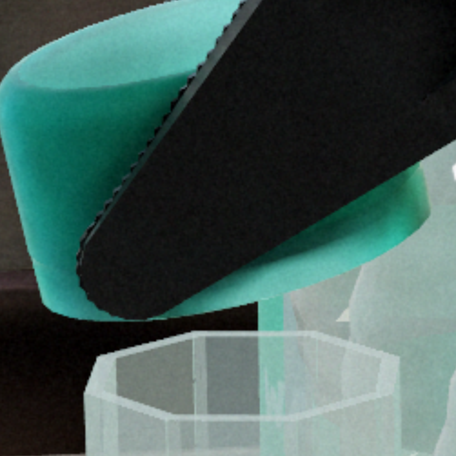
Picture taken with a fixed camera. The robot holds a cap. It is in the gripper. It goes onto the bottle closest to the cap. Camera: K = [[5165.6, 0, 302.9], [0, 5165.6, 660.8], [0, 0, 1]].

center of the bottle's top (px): (244, 374)
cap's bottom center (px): (237, 254)
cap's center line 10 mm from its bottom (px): (207, 130)
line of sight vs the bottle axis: 73.4°
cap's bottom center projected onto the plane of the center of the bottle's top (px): (240, 371)
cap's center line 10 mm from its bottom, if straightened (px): (234, 127)
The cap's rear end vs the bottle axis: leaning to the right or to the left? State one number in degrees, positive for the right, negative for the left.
-12.0
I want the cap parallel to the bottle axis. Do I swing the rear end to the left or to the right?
right
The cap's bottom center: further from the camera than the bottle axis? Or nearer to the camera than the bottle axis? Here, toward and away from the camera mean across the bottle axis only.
further
